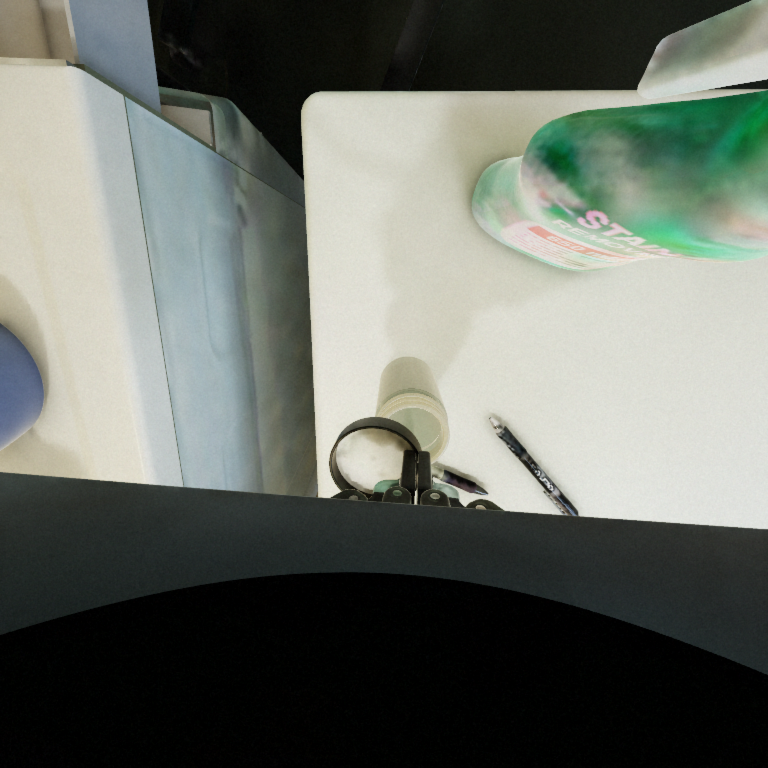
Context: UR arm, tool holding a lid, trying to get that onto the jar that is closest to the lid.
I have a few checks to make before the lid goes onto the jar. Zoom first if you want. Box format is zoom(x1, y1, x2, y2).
zoom(250, 320, 480, 550)
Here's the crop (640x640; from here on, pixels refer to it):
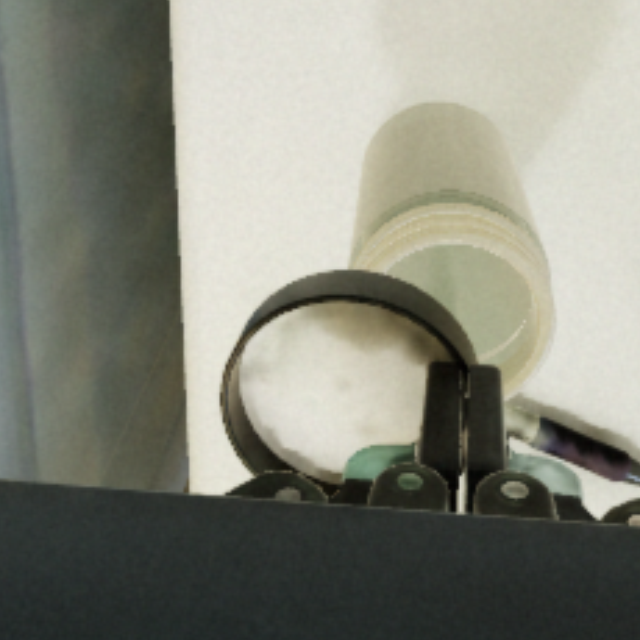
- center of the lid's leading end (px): [356, 379]
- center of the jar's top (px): [452, 327]
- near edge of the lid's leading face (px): [353, 264]
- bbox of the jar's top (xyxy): [349, 231, 556, 416]
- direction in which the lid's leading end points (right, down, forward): [0.11, -0.31, 0.94]
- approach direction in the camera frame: [0.02, -0.31, 0.95]
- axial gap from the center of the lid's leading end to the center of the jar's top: 7.6 mm
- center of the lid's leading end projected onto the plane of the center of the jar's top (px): [358, 362]
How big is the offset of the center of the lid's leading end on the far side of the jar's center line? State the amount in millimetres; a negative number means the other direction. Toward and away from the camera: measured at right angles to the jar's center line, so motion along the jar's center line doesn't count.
8.2
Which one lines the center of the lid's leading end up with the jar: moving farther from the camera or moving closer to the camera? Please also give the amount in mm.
closer, 8.2 mm
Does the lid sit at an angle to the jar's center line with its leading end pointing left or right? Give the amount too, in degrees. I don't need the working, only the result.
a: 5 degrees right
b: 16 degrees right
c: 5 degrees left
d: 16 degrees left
a
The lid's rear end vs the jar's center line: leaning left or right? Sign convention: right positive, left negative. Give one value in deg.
-5
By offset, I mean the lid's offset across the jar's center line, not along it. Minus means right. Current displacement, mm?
20.2 mm
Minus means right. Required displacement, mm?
-20.2 mm
